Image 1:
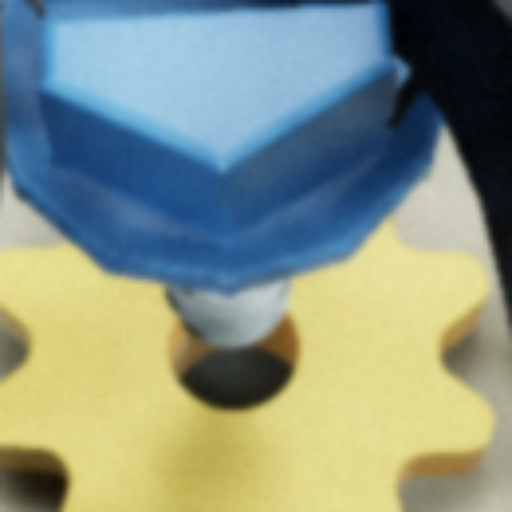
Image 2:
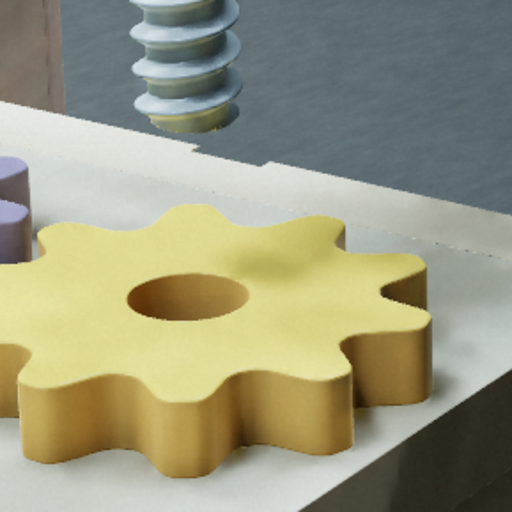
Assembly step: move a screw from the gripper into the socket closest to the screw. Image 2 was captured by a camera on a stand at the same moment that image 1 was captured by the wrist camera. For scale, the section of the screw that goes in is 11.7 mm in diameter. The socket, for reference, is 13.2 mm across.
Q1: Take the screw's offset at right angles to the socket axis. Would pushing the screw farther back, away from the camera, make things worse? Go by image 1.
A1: No

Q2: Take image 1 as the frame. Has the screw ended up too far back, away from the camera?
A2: No

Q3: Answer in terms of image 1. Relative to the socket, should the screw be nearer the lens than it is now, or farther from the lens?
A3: Farther
